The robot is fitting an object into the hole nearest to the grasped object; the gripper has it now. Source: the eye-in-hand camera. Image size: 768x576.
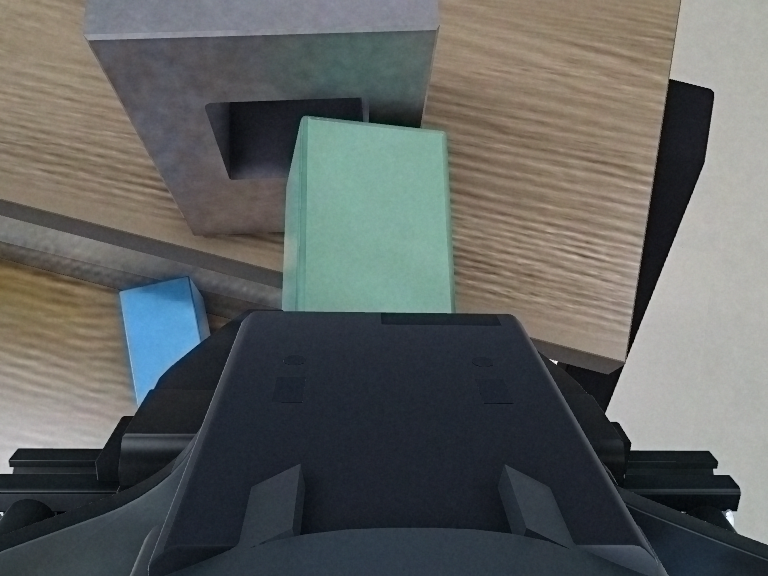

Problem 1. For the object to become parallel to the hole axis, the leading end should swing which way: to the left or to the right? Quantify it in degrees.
Left, 2.9°
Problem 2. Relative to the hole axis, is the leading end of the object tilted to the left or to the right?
Right
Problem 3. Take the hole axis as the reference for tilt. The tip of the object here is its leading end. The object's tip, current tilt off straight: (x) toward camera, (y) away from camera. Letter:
y
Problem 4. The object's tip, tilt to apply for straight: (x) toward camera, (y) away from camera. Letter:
x
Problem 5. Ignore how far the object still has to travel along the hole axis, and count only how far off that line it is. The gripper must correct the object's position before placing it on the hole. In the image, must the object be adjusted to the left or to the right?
To the left
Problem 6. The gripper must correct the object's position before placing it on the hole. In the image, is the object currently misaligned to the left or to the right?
To the right
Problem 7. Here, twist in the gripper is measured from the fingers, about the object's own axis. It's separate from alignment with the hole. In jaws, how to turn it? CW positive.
-10.2°
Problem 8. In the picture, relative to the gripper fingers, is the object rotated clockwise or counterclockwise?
It's rotated clockwise.
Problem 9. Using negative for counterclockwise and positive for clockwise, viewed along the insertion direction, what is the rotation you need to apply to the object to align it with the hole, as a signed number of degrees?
-10.7°
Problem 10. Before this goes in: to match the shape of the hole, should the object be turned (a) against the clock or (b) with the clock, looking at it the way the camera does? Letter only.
a
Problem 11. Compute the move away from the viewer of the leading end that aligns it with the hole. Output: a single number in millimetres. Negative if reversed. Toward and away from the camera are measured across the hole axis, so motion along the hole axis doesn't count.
-0.9
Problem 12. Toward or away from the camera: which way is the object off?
Away from the camera
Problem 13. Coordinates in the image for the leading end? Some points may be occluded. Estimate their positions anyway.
x=361, y=158
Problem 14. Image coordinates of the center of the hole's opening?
x=293, y=142
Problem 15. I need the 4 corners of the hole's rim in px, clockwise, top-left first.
x=202, y=103, x=369, y=97, x=366, y=174, x=229, y=179
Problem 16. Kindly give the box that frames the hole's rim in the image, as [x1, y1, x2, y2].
[202, 97, 369, 179]
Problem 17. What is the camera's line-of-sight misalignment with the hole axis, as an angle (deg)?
60.0°
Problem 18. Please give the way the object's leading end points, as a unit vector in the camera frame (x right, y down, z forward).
[-0.02, -0.94, 0.35]
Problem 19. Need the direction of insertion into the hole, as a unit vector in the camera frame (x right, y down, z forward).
[-0.07, -0.95, 0.31]
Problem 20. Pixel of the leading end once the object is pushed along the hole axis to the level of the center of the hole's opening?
x=360, y=142
